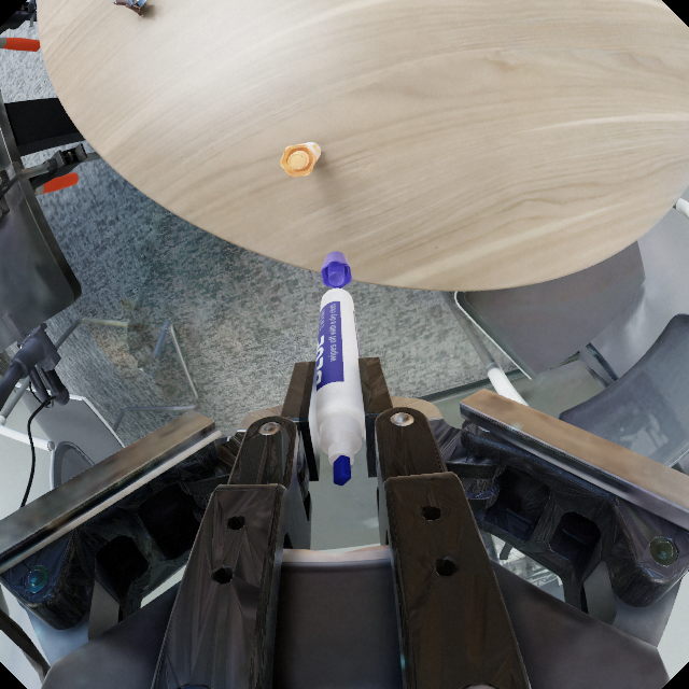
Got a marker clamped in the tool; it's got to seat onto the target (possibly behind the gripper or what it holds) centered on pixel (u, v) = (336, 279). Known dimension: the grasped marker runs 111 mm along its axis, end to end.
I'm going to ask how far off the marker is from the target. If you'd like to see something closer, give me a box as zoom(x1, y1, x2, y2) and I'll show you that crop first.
zoom(310, 240, 430, 360)
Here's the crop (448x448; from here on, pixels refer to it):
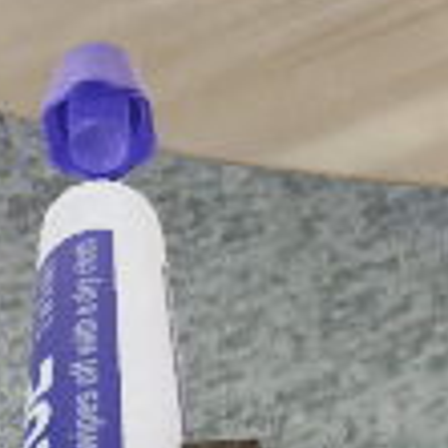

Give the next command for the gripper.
Swing the marker's back end 5° away from the viewer, pivoting on its leading end. Shift the marker 2.3 mm toward the viewer. Then slide it straight on.
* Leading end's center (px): (101, 234)
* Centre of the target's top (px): (99, 147)
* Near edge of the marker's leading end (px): (99, 179)
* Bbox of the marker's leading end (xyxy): [42, 180, 159, 287]
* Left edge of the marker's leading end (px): (42, 237)
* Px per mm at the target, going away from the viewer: 5.6
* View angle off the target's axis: 25°
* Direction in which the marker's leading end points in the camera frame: [-0.03, -0.52, 0.85]
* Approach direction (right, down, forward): [-0.04, -0.60, 0.80]
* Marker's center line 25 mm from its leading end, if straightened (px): (104, 331)
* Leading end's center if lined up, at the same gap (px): (101, 221)
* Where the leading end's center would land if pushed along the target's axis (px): (98, 160)
